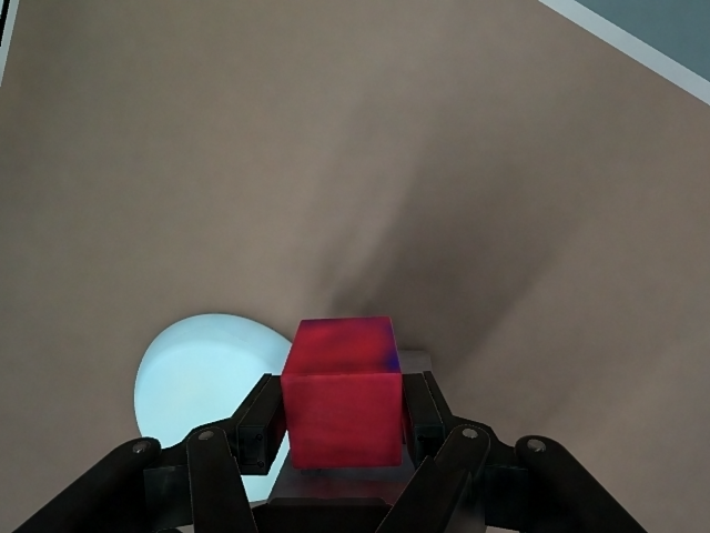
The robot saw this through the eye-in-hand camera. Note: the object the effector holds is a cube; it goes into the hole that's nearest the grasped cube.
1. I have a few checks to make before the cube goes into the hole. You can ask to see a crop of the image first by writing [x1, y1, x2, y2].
[230, 290, 470, 530]
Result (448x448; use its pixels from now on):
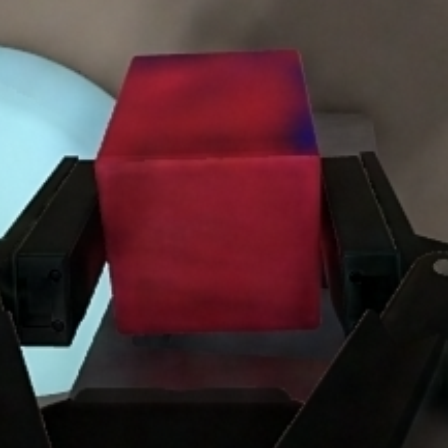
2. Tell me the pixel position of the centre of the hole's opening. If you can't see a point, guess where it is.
(250, 270)
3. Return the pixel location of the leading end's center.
(221, 254)
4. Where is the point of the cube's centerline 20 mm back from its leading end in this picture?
(217, 194)
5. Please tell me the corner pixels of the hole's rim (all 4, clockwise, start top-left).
(180, 206), (344, 212), (351, 362), (129, 345)
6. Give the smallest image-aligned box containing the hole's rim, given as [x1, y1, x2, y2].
[129, 206, 351, 362]
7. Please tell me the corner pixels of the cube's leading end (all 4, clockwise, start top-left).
(146, 195), (301, 190), (321, 333), (116, 339)
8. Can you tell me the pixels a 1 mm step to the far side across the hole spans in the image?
2.6
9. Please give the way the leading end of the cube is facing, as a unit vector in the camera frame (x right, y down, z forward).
[0.05, 0.95, 0.31]
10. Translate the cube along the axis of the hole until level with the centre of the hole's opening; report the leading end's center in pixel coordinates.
(222, 270)
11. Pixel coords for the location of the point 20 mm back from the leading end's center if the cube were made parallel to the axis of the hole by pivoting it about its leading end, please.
(216, 190)
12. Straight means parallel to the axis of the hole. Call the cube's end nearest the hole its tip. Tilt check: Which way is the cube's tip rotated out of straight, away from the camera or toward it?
The tip is rotated 5° away from the camera.
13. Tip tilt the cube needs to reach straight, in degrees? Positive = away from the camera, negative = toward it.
-5°
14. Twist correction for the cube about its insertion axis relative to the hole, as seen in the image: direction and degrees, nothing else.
clockwise 7°
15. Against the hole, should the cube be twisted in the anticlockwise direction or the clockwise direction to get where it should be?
clockwise
